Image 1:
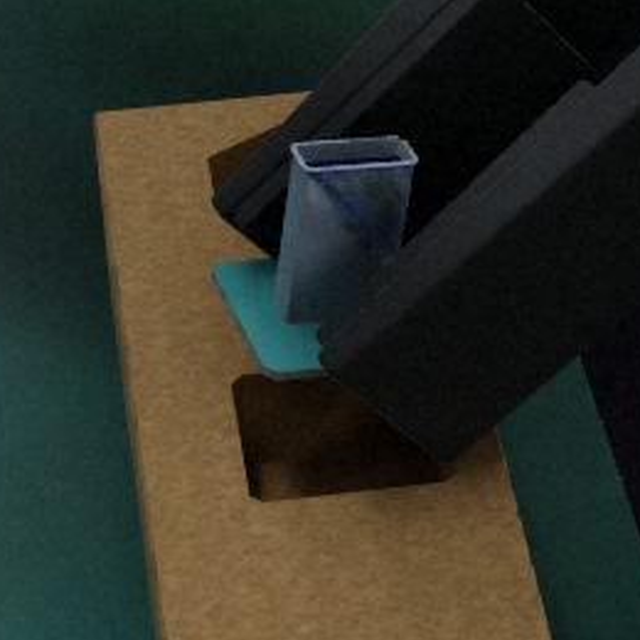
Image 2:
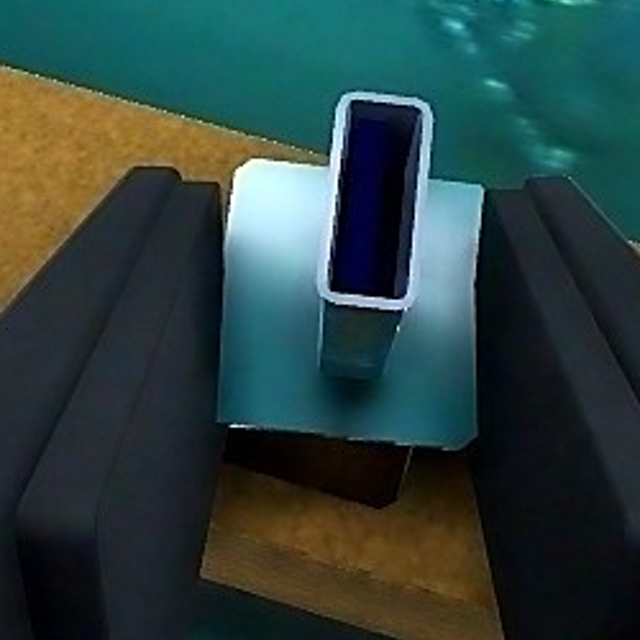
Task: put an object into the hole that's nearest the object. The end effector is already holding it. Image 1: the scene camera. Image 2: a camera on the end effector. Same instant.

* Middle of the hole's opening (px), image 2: (311, 361)
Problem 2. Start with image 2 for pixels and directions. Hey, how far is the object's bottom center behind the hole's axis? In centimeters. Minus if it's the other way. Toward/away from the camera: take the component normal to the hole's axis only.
-0.01
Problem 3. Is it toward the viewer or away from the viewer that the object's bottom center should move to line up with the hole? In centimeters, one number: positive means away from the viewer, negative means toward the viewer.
0.01
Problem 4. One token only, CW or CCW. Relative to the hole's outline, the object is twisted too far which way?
CCW
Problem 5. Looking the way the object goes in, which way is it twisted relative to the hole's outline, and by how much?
Counterclockwise, 11°
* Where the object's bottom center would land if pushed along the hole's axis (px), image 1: (333, 410)
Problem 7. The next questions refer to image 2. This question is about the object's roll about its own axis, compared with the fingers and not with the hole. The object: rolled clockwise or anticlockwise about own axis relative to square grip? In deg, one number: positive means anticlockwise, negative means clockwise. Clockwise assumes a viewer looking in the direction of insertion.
-5
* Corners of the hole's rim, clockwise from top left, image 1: (229, 376), (429, 354), (459, 480), (250, 504)
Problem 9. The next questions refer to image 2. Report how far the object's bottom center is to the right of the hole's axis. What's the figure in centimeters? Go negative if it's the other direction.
0.33
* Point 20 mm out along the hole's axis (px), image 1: (335, 289)
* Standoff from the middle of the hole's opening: 1.23 cm
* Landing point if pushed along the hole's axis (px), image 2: (345, 365)
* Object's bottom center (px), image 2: (352, 307)
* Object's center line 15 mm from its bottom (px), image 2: (363, 242)
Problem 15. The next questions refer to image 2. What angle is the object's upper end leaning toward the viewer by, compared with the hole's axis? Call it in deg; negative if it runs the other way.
10
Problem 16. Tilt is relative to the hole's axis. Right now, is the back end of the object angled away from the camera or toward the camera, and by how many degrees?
Toward the camera, 10 degrees
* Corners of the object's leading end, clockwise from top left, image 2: (239, 169), (489, 198), (472, 454), (201, 425)
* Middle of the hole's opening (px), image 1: (342, 427)
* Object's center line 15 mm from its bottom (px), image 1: (345, 215)
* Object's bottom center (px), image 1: (329, 326)
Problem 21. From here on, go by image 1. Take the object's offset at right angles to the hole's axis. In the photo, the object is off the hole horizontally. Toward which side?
The left side
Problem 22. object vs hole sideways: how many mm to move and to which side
0.9 mm, right
